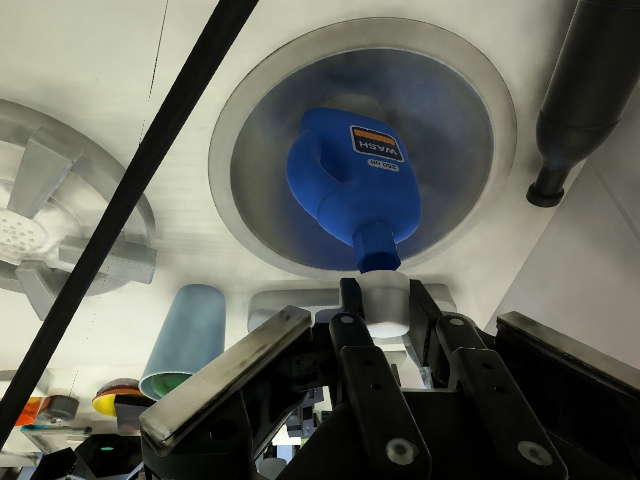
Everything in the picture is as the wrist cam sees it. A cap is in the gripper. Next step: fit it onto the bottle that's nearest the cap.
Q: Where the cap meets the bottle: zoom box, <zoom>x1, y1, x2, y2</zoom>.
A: <zoom>320, 240, 440, 360</zoom>
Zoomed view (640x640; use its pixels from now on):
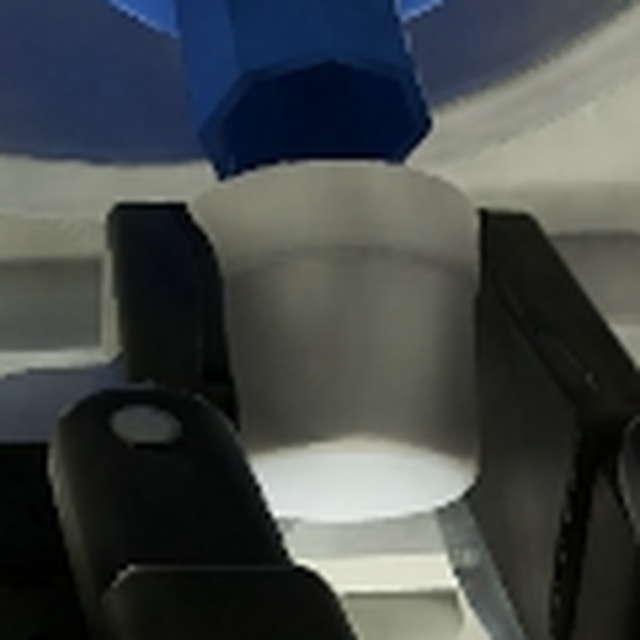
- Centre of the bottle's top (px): (315, 131)
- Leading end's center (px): (326, 223)
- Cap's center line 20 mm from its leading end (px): (340, 450)
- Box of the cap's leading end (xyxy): [178, 157, 477, 280]
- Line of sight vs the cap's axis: 65.7°
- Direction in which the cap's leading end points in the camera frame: [0.03, -0.86, 0.51]
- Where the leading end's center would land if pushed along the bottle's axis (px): (318, 188)

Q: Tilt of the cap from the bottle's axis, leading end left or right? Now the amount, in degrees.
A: Right, 8.6°

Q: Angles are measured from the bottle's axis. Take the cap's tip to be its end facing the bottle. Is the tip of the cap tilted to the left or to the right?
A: The tip is tilted to the right.

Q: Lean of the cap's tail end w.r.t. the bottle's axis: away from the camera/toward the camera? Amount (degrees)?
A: Away, 13.3°

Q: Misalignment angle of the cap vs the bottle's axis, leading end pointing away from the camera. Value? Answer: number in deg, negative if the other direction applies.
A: -13.3

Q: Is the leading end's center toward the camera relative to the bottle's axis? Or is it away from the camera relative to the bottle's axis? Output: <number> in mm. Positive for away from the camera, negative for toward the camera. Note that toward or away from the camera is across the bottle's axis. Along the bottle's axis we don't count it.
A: +8

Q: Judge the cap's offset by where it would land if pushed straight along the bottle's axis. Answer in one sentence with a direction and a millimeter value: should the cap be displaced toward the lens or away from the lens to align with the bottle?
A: It should be displaced 8 mm toward the lens.
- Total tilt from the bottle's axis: 15.8°
